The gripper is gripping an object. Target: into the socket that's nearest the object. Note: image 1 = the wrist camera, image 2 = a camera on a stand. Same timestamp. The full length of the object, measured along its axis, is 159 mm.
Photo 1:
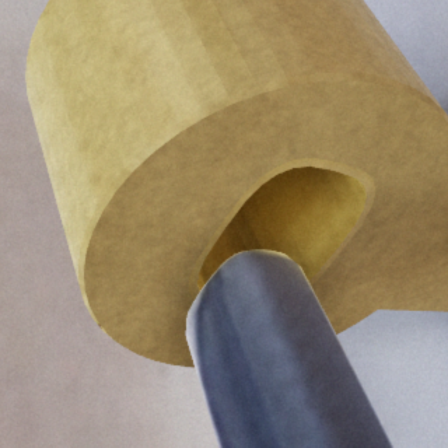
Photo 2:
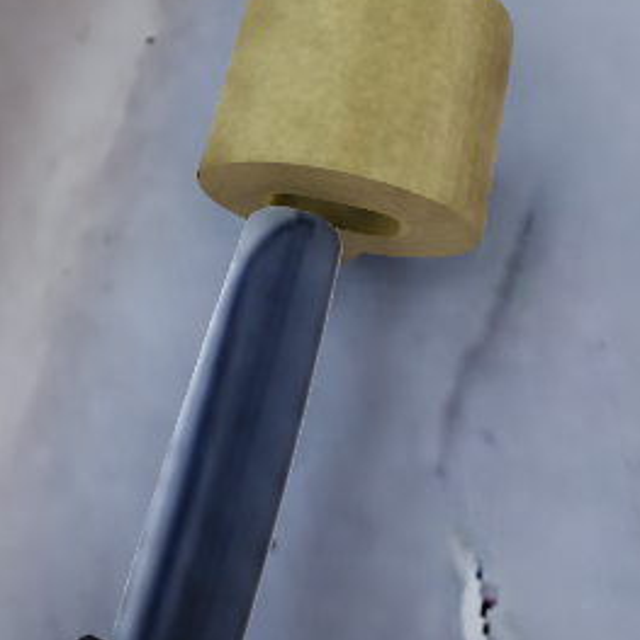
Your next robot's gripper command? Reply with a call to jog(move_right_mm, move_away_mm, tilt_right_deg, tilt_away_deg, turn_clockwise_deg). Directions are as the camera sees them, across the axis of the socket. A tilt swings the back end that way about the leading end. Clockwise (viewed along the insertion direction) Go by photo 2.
jog(4.0, 3.6, 3, -2, 0)
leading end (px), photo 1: (231, 275)
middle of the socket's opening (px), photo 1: (281, 241)
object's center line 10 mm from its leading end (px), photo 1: (269, 367)
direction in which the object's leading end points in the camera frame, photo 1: [-0.31, -0.71, 0.64]
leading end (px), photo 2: (301, 212)
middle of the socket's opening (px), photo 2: (332, 215)
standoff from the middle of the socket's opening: 1.5 mm
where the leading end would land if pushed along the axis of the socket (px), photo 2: (303, 201)
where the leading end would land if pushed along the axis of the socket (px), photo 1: (226, 263)

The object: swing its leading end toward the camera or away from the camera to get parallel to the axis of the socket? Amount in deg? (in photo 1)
away, 4 deg

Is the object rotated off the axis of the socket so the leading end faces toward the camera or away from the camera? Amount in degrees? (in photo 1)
toward, 4 deg
